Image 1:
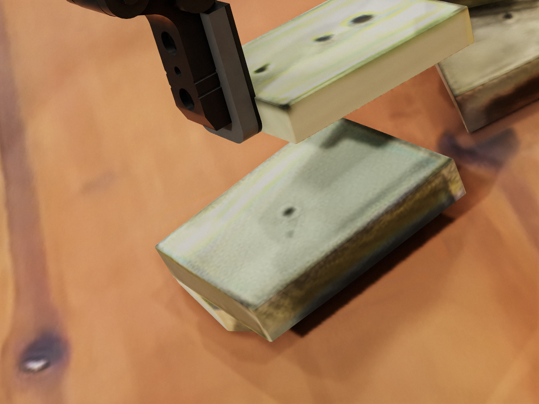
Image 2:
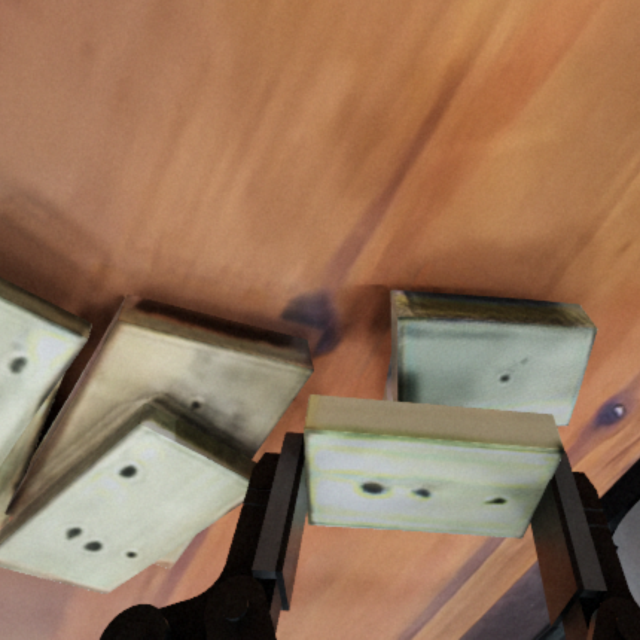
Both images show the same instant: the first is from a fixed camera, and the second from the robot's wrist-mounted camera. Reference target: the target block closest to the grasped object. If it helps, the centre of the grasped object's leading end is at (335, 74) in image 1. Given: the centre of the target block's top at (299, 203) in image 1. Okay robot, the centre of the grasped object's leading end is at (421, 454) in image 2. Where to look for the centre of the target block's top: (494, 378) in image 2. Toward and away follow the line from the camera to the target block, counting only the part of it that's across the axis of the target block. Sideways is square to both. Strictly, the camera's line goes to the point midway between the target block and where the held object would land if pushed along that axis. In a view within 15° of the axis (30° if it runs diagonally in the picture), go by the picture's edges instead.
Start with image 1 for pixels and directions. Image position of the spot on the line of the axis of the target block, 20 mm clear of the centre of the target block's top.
(275, 153)
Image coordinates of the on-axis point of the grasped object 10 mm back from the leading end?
(327, 42)
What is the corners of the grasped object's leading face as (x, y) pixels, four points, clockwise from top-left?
(197, 107), (366, 16), (477, 40), (297, 146)
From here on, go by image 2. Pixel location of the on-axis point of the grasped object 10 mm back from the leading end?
(422, 487)
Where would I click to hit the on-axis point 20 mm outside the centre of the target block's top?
(519, 423)
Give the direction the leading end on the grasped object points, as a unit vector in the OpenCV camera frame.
[0.03, -0.61, 0.80]
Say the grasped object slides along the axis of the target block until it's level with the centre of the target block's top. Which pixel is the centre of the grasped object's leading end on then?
(405, 401)
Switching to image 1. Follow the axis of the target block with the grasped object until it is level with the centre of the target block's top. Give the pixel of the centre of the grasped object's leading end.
(357, 129)
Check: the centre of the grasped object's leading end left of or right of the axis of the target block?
Right
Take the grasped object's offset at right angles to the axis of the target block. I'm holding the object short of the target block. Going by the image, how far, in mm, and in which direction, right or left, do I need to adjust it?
23.8 mm, left
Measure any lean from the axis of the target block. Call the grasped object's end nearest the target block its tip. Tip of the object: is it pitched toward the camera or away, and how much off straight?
Toward, 12°
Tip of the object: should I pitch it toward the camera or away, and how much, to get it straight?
Away, 12°
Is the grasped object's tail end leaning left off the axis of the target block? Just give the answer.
No
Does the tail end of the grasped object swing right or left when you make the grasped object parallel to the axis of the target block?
Left
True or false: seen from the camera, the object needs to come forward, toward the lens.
True
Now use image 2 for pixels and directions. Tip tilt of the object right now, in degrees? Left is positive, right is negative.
-15°
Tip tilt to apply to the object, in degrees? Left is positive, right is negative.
+15°
